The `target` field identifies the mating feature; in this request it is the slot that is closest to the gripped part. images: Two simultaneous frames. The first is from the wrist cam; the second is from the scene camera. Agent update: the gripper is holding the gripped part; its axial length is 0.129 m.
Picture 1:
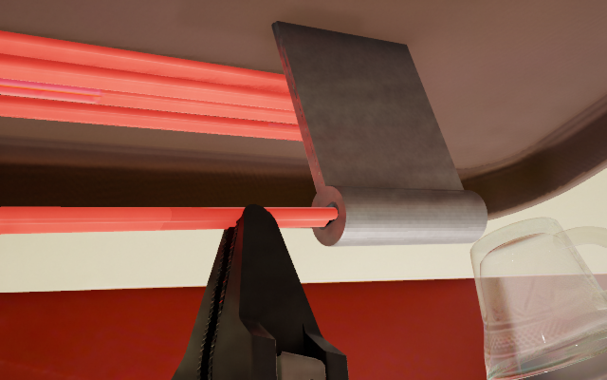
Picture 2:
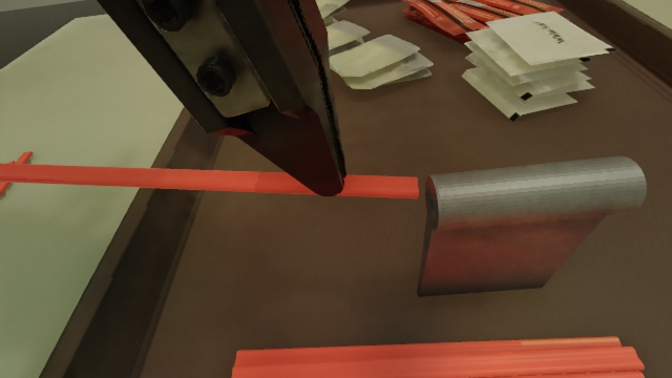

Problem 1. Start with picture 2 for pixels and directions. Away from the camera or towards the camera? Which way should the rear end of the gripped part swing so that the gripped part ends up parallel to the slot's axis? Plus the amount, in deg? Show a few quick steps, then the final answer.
Leading end at (417, 187)
50 mm back along its center line: (234, 181)
If it were straight, that would be at (233, 206)
The difference has a component of 1.4 px away from the camera
At about 1.44 px/mm, that's 1.4 / 1.44 = 1.0 mm
Its rear end leans asin(1.0 / 50) = 1° that way, so its leading end points towards the camera
Answer: Towards, 1°
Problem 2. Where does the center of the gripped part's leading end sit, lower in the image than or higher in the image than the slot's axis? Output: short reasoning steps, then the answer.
Leading end at (417, 187), slot at (431, 202)
Gap along the axis ≈ 3.0 mm
Pushed straight in, it lands at (429, 186)
Its miss has a component of 16.4 px up in the image
Scale that way ≈ 3.84 px/mm
Offset = 16.4 / 3.84 = 4.3 mm
Answer: Higher
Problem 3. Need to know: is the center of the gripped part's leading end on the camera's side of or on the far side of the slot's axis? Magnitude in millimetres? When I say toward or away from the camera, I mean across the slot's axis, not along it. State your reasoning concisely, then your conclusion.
Picture 2: leading end at (417, 187), slot at (431, 202)
Picture 1: leading end at (328, 217), slot at (327, 216)
Let g be the gap along the axis, d the offset away from picture 2's camera, and s the offset downward in picture 2
s ≈ -4.3 mm
In picture 2 it looks 3.0 mm out along the axis: 0.98 g + 0.21 d + 0.01 s = 3.0
In picture 1 it looks 0.3 mm across the axis (down is positive): -0.98 d - 0.22 s = 0.3
Solving: g = 3.0 mm, d = 0.7 mm
Answer: Far side, 0.7 mm
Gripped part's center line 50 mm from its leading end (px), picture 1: (128, 219)
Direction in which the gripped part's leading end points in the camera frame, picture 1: [0.74, 0.02, 0.67]
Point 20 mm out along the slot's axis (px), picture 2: (354, 210)
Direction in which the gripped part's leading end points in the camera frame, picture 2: [0.99, 0.04, -0.10]
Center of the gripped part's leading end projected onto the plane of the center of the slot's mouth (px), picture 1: (338, 217)
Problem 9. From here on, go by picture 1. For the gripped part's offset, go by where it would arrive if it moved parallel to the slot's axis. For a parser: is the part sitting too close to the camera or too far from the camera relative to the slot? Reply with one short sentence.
It is too close to the camera.
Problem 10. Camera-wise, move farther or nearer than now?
Farther
